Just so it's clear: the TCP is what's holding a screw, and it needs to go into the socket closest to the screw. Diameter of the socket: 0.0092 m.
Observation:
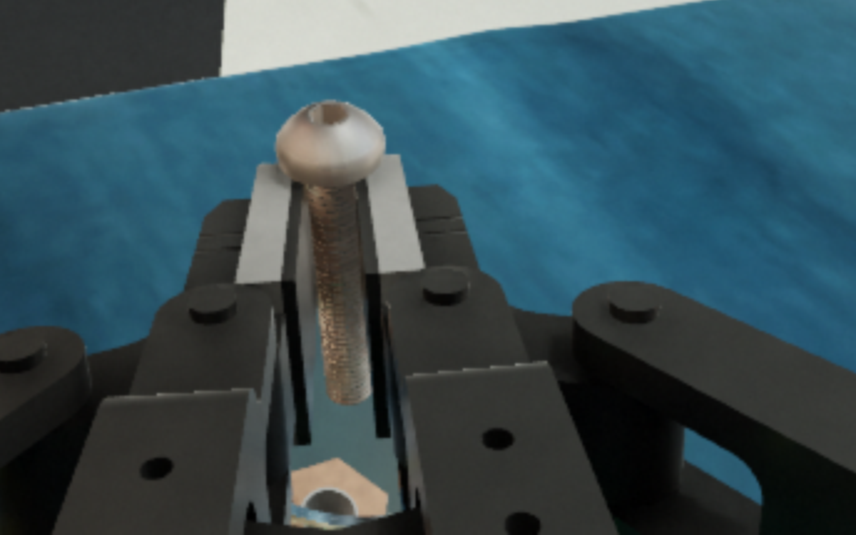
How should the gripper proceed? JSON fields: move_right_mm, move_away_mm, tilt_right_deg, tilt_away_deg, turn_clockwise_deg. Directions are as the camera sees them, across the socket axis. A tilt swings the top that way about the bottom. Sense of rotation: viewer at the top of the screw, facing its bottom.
{"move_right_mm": 1.1, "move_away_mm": -4.6, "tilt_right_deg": 11, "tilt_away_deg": -3, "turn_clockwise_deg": 0}
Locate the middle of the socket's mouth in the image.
(329,513)
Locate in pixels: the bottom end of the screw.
(350,391)
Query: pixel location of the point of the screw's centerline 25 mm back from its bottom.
(341,278)
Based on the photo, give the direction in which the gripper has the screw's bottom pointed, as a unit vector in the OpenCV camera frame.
[0.03, 0.82, 0.58]
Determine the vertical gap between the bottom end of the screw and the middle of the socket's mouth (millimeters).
29.7
